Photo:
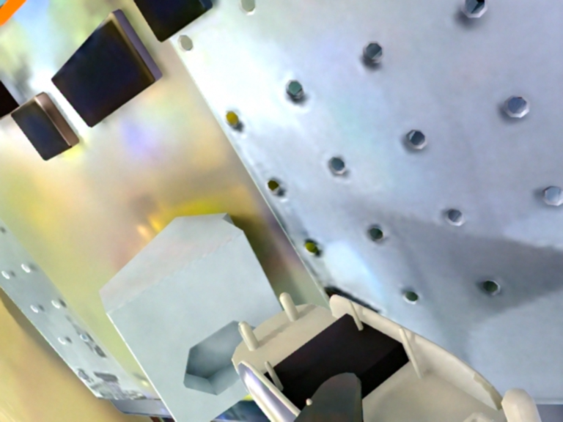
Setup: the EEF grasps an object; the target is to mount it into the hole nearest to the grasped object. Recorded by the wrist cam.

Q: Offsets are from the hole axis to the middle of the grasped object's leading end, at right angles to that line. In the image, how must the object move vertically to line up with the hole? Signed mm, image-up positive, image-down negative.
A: -16 mm

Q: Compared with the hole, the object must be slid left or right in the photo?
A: Left

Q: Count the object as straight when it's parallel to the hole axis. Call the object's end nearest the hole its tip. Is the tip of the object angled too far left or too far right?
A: Too far left

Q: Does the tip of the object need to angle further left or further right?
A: Further right
